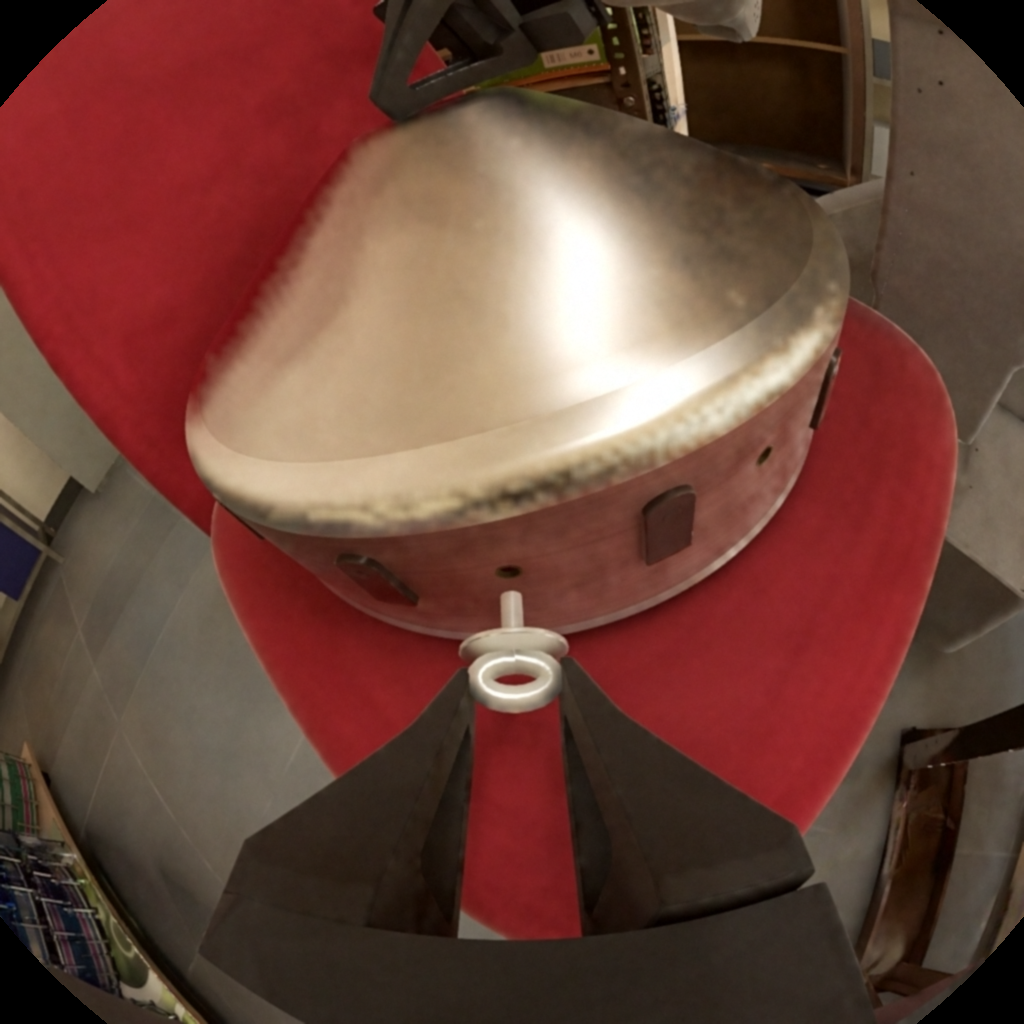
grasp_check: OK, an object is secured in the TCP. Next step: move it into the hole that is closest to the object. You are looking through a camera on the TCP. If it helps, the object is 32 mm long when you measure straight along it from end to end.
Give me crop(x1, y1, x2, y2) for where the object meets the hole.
crop(380, 490, 610, 720)
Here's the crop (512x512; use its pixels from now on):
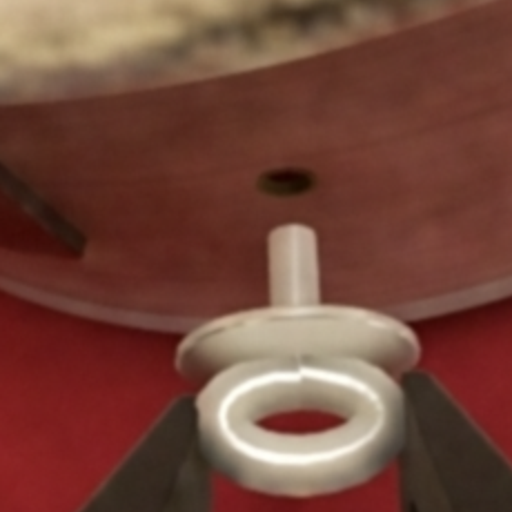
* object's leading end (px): (291, 236)
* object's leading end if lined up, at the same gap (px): (290, 245)
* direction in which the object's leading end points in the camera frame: [-0.04, -0.77, 0.63]
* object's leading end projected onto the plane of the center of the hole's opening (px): (288, 174)
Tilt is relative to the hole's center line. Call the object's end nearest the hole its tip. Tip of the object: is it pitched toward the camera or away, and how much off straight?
Away, 6°
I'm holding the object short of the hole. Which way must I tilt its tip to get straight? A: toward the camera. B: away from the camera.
A
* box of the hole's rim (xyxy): [261, 173, 311, 195]
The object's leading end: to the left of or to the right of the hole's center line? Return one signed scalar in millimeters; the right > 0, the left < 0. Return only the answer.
+0.2
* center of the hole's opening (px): (286, 184)
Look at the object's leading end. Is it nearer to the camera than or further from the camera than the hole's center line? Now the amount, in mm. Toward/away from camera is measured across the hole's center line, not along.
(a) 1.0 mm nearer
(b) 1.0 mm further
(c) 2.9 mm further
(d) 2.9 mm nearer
d
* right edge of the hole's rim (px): (311, 182)
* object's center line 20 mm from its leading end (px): (299, 393)
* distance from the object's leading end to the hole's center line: 2.9 mm
